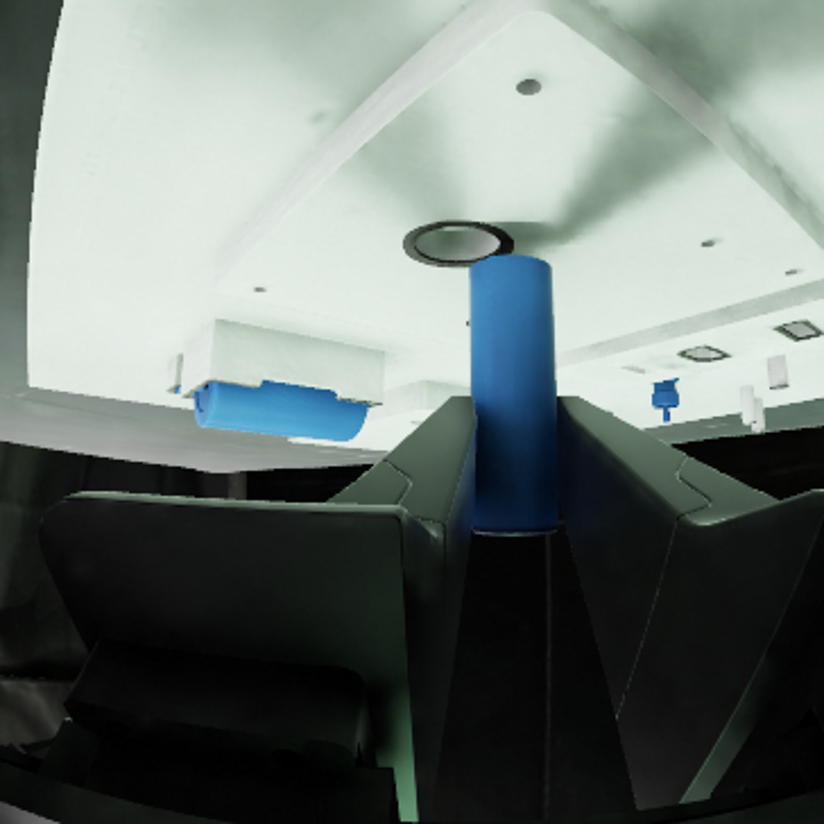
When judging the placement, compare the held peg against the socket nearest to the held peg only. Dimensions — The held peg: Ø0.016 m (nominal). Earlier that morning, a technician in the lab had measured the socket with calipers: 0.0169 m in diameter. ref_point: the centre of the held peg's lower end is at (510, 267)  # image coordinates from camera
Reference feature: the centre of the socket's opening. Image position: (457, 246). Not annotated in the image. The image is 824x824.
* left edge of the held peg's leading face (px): (468, 268)
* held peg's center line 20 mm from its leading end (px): (513, 371)
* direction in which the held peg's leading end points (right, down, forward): [0.00, -0.99, 0.15]
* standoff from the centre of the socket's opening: 6 mm
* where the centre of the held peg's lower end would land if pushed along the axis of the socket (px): (509, 239)
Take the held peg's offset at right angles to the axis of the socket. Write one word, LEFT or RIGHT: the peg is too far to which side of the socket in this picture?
RIGHT
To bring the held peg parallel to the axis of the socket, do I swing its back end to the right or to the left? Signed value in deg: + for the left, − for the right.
0
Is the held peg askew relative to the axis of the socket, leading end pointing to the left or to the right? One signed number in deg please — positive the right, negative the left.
0
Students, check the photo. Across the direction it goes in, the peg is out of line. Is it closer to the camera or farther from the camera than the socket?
Closer
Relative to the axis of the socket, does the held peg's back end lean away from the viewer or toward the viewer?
away
